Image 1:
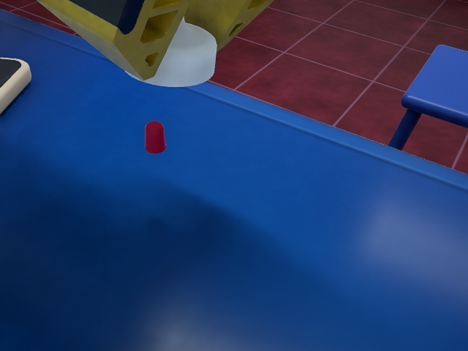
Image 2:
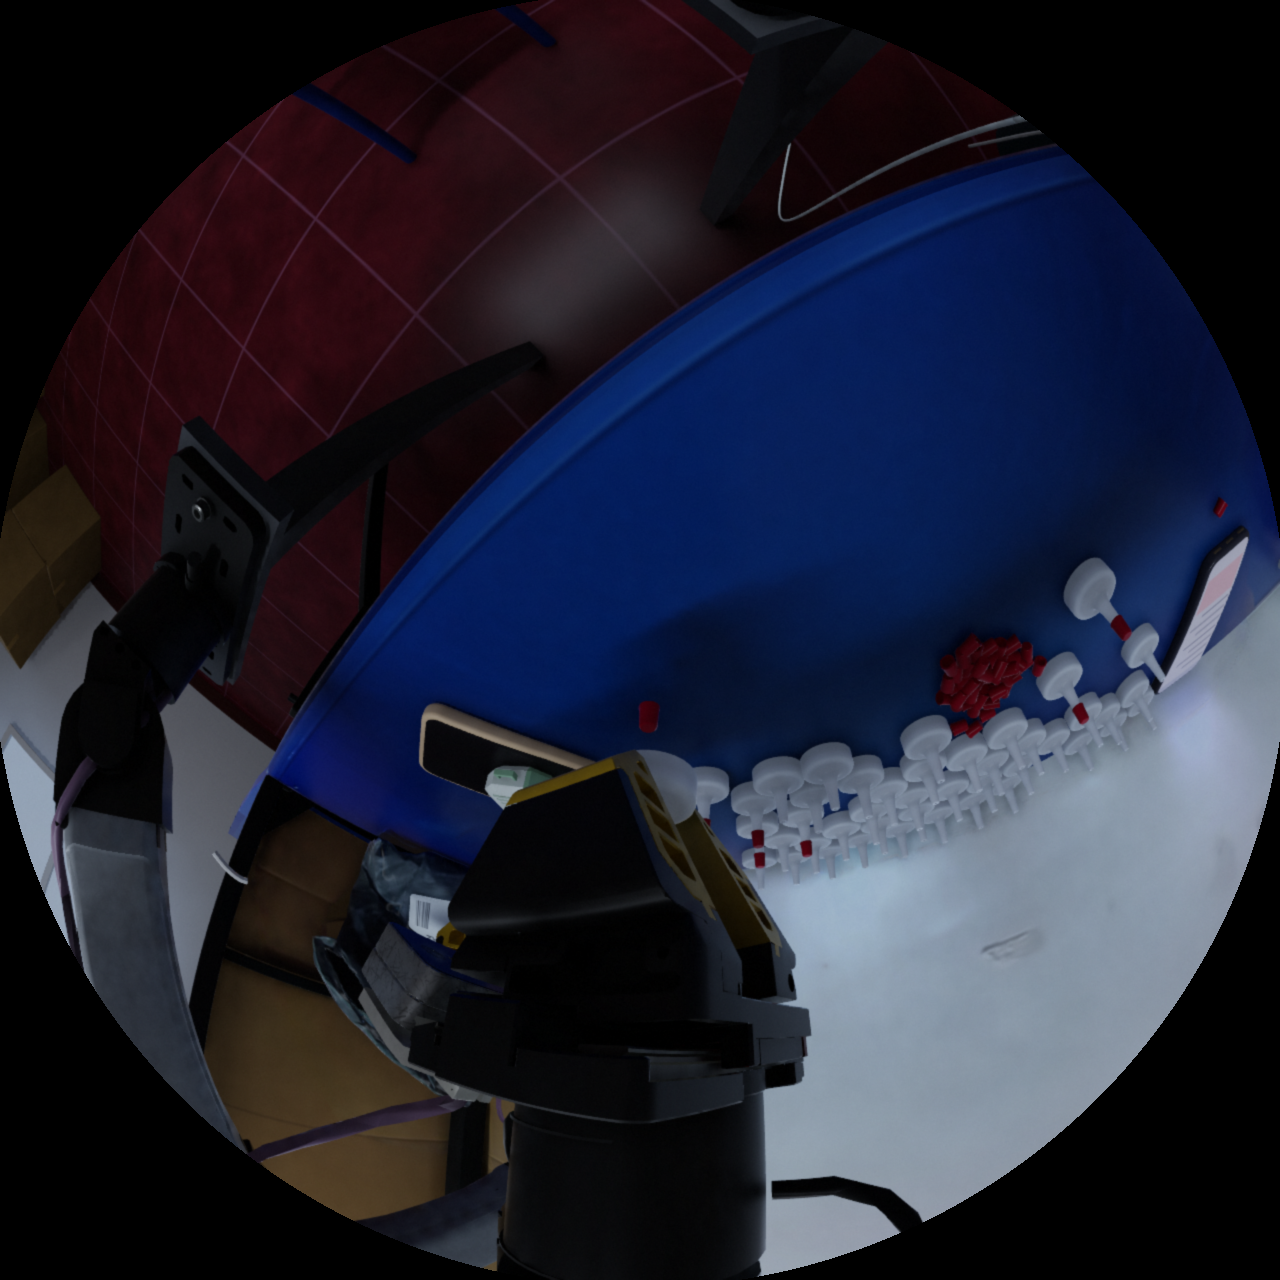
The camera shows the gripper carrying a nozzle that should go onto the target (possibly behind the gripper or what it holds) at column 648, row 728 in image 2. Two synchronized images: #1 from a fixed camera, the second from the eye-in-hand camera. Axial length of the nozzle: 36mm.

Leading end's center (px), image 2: x=650, y=778
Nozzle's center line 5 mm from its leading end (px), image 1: x=169, y=52
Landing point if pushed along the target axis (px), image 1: x=170, y=126
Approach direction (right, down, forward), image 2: [0.06, -0.68, 0.73]
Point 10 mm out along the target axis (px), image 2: x=646, y=750
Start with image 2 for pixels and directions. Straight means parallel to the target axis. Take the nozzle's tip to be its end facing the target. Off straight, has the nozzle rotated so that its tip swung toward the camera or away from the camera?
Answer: Away from the camera
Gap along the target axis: 25.1 mm
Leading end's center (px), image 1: x=168, y=66
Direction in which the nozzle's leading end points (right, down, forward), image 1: [-0.13, 0.81, 0.58]
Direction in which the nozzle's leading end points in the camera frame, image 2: [0.11, -0.61, 0.78]
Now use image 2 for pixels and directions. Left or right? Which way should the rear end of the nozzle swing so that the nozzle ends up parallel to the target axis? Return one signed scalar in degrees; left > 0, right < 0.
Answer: -3
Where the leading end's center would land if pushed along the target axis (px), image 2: x=653, y=719
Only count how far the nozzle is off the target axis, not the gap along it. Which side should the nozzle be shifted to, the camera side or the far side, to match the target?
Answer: The far side, 5.9 mm.
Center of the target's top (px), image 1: x=154, y=125
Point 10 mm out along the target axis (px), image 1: x=152, y=102
